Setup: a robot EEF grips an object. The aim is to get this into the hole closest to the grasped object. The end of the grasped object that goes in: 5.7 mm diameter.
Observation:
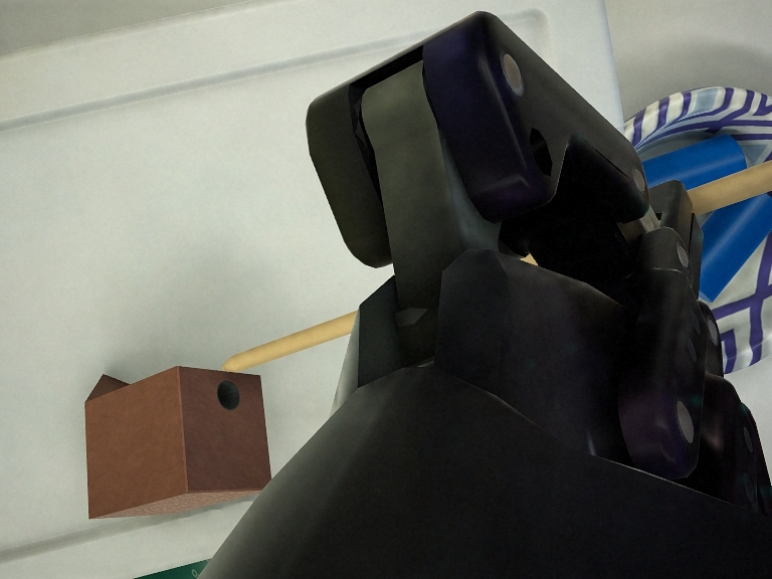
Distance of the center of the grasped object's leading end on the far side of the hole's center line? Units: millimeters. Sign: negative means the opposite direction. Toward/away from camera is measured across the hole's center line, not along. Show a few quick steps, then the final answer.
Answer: Leading end at (224, 367), hole at (228, 395)
Gap along the axis ≈ 5.8 mm
Pushed straight in, it lands at (211, 372)
Its miss has a component of 8.2 px to the near side
Scale that way ≈ 2.28 px/mm
Offset = 8.2 / 2.28 = 3.6 mm
Final answer: -3.6
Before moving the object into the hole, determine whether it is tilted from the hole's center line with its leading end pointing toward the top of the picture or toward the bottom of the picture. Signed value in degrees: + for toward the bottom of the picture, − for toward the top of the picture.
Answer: -1
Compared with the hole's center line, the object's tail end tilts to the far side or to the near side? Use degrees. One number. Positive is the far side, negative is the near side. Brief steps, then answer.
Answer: If it were straight, the object would be seen about 45° from end-on
It's seen about 48° from end-on
Its tail end leans 48 - 45 = 3° to the far side, so its leading end points to the near side
Final answer: 3
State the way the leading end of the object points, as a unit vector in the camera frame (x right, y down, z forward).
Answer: [-0.82, 0.30, 0.50]
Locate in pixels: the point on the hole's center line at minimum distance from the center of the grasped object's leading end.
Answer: (240, 391)
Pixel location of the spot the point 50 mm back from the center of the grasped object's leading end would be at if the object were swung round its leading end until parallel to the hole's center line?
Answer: (343, 322)
